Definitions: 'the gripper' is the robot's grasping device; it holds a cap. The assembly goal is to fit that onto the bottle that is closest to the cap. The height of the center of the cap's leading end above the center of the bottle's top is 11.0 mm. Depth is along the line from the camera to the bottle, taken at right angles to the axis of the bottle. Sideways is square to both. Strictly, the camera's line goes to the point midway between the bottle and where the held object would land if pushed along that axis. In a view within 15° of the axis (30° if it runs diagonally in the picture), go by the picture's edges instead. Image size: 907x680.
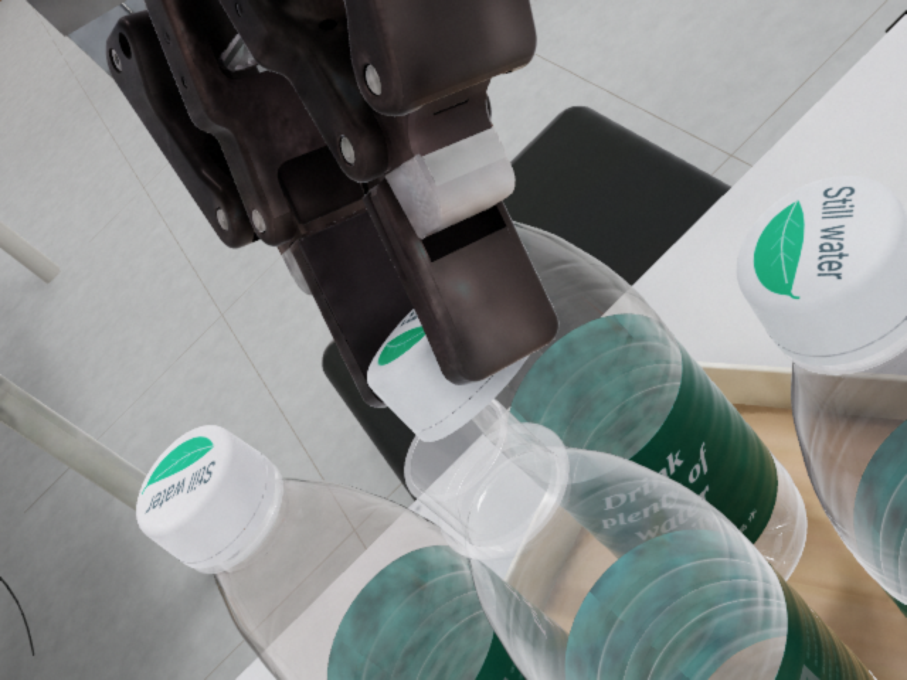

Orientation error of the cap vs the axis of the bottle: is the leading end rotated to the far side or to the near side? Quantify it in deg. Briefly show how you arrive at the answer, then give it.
If it were straight, the cap would be seen about 52° from end-on
It's seen about 75° from end-on
Its tail end leans 75 - 52 = 23° to the far side, so its leading end points to the near side
=> near side, 23°
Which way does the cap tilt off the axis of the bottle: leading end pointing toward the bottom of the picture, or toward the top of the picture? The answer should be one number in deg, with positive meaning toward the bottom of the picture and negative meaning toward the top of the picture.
1
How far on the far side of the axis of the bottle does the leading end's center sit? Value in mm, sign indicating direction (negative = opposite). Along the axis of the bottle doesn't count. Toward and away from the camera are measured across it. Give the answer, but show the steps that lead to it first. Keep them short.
Leading end at (480, 378), bottle at (454, 446)
Gap along the axis ≈ 11.0 mm
Pushed straight on, it lands at (512, 409)
Its miss has a component of 17.6 px to the near side
Scale that way ≈ 3.21 px/mm
Offset = 17.6 / 3.21 = 5.5 mm
=> -5.5
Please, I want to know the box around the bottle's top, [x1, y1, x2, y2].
[403, 393, 507, 502]
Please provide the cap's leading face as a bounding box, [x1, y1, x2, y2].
[420, 316, 542, 443]
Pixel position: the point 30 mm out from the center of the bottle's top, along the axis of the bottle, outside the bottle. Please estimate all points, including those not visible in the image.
(360, 363)
